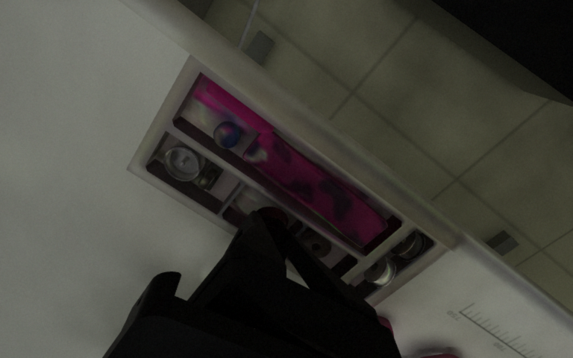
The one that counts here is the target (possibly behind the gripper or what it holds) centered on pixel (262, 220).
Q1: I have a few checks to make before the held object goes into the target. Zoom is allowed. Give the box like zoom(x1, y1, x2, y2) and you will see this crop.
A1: zoom(200, 140, 370, 310)
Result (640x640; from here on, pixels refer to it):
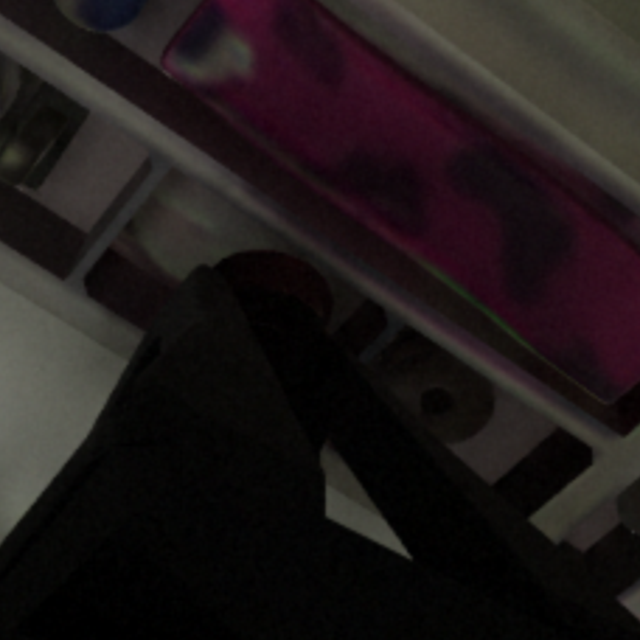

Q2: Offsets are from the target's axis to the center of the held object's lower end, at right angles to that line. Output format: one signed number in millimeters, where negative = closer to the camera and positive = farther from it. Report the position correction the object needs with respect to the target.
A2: 6

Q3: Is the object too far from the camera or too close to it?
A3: Too close to the camera, by 6 mm.

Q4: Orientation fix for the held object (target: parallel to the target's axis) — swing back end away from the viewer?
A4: no

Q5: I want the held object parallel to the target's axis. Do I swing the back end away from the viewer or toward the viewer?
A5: toward
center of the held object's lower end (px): (267, 297)
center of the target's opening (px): (235, 302)
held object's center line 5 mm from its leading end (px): (263, 320)
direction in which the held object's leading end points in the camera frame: [0.09, -0.61, 0.79]
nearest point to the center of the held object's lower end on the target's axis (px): (231, 321)
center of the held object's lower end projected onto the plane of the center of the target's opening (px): (271, 278)
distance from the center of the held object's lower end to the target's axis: 8 mm
